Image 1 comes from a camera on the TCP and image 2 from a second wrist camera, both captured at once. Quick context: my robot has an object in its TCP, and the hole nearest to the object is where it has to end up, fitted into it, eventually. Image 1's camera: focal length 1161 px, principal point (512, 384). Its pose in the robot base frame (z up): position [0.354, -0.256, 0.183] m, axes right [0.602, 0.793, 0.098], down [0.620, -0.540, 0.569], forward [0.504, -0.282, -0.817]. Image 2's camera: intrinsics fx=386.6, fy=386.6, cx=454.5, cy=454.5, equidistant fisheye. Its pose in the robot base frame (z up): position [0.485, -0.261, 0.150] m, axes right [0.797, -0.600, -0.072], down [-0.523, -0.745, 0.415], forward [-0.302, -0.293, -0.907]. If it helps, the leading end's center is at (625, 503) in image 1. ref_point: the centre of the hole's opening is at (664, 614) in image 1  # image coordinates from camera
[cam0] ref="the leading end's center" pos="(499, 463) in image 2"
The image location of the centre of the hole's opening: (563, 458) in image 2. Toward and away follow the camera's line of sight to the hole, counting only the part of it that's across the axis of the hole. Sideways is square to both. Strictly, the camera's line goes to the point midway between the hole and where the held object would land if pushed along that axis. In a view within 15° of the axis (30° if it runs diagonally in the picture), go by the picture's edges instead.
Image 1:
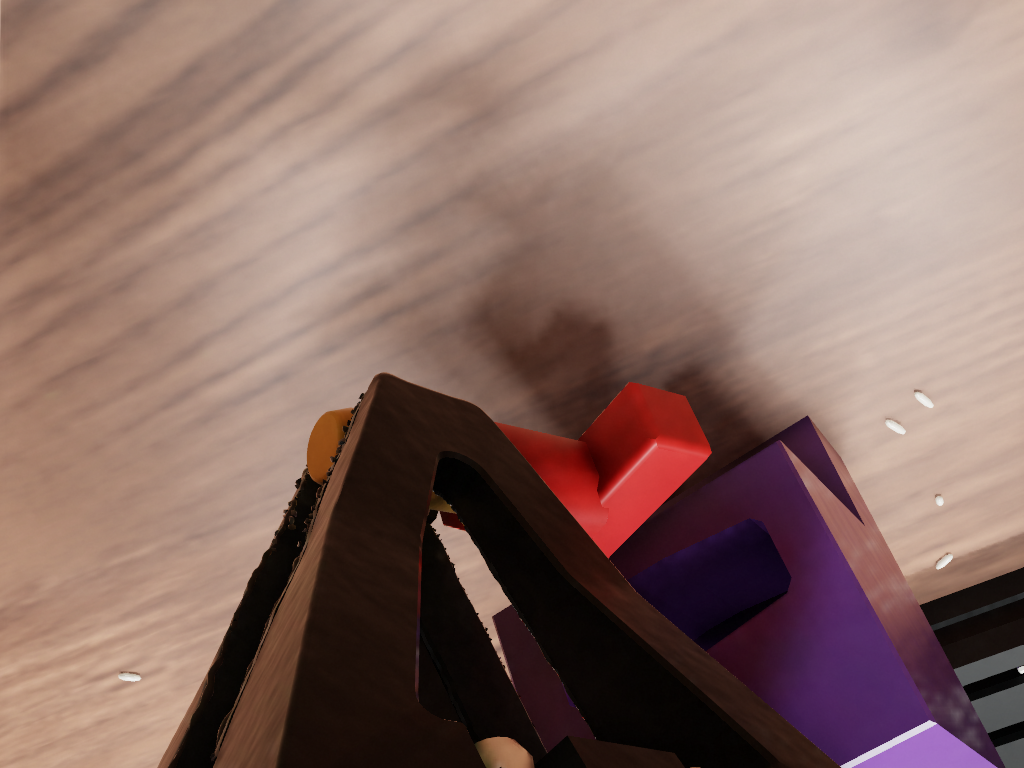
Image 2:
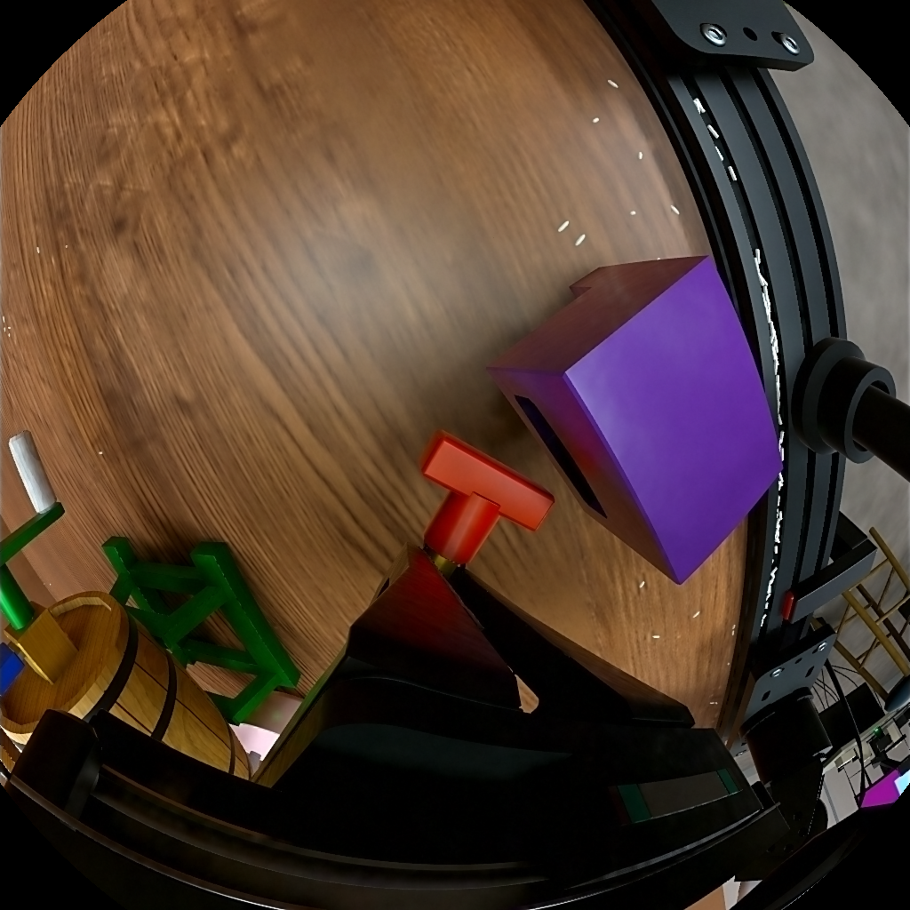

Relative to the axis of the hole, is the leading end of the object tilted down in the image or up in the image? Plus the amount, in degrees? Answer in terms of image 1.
Up, 18°
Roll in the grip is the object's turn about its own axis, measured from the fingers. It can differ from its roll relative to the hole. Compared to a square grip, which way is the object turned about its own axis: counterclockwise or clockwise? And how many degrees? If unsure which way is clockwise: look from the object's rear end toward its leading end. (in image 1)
0°
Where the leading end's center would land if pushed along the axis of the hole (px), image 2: (534, 434)
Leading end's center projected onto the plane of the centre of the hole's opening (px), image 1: (663, 531)
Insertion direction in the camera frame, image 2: [0.78, -0.63, -0.01]
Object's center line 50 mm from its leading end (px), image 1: (324, 446)
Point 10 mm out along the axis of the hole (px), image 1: (634, 596)
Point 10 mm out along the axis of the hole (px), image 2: (533, 483)
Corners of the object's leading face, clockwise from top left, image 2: (437, 426), (543, 486), (559, 499), (442, 434)
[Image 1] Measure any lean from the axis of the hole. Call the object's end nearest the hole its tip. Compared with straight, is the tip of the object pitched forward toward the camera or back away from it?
The tip is pitched forward toward the camera.
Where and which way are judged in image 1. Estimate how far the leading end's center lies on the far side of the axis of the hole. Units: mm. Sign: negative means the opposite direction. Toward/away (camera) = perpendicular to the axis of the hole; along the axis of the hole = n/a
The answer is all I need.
8.1
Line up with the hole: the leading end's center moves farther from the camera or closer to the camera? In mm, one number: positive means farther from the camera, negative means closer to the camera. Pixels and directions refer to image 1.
-8.1
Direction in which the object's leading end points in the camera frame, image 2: [0.51, -0.85, -0.14]
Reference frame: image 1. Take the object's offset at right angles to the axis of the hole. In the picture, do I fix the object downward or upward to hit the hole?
Fix it downward in the picture.
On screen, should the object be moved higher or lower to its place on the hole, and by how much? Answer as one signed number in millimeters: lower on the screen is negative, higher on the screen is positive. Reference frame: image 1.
-10.6 mm
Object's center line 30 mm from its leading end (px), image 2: (444, 551)
